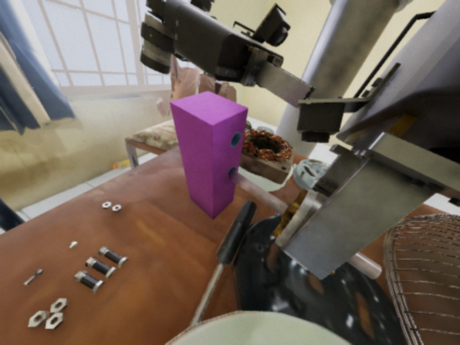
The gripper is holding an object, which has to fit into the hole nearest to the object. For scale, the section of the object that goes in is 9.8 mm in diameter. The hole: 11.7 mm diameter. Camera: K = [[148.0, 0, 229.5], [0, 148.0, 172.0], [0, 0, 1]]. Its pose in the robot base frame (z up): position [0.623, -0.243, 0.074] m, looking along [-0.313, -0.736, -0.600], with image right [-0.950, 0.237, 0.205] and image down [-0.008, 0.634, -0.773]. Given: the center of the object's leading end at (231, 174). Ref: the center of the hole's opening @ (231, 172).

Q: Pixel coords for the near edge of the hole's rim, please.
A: (229, 170)
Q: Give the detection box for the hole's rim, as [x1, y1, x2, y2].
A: [227, 166, 235, 177]
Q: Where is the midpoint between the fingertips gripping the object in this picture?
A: (303, 234)
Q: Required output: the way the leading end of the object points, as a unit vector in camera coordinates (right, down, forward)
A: [-0.76, -0.51, 0.41]
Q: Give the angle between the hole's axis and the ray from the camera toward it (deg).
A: 66
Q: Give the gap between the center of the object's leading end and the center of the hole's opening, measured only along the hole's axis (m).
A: 0.0004
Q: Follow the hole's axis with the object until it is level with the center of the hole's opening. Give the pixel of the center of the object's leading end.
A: (231, 174)
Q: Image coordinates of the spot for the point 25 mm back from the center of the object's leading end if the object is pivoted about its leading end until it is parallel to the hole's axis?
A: (252, 189)
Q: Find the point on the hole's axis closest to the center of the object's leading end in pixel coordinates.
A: (232, 172)
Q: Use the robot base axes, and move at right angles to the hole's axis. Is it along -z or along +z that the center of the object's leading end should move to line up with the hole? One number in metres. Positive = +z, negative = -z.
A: 0.0029
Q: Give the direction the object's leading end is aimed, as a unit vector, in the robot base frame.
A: [0.59, -0.81, -0.01]
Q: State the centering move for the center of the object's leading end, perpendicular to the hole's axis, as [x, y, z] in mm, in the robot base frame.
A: [0.1, 0.1, 2.9]
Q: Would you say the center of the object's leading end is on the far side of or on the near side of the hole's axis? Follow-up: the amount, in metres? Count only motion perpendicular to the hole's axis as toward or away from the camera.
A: Unclear from this view: somewhere between 0.0030 m to the near side and 0.0070 m to the far side. I'd look again from closer, or from another side.
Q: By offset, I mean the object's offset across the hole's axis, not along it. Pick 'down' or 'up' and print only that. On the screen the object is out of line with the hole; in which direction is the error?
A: down
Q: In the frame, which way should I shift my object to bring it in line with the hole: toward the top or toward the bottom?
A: top
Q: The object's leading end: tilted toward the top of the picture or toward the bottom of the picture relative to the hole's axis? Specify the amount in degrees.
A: 0°
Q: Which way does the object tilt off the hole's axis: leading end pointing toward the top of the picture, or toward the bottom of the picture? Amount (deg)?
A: 0°
